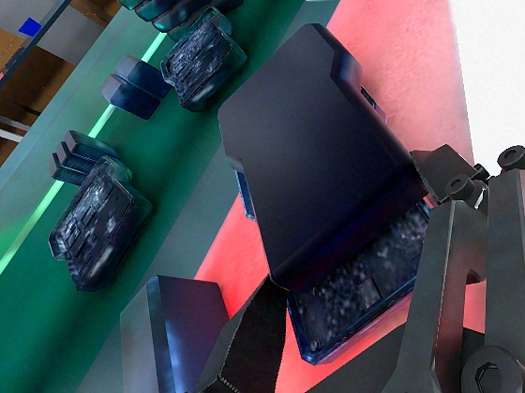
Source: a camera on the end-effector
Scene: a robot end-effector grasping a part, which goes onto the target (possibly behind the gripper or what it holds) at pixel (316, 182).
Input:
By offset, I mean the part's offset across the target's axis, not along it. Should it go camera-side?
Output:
Yes.
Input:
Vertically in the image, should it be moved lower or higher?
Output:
Lower
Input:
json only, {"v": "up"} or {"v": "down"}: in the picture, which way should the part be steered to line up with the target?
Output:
{"v": "down"}
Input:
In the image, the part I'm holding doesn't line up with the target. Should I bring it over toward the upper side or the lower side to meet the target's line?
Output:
lower
